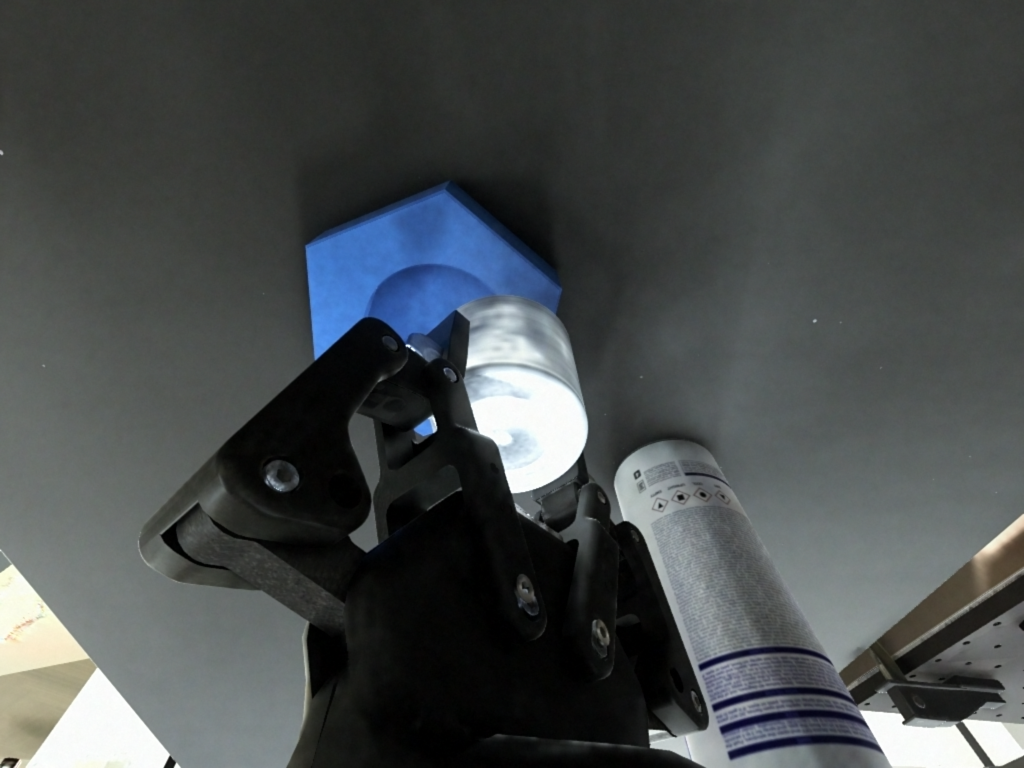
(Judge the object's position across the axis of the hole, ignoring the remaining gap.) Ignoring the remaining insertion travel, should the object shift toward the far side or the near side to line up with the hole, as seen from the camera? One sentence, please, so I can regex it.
It should shift toward the near side.
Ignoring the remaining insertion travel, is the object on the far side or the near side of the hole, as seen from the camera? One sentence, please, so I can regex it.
It is on the far side.
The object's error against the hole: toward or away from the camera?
Away
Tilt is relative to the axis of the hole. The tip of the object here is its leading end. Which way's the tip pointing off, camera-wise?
Toward the camera.
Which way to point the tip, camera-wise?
Away from the camera.
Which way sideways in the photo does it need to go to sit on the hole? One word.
left
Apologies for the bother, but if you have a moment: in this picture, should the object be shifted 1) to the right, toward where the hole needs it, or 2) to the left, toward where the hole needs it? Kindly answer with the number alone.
2
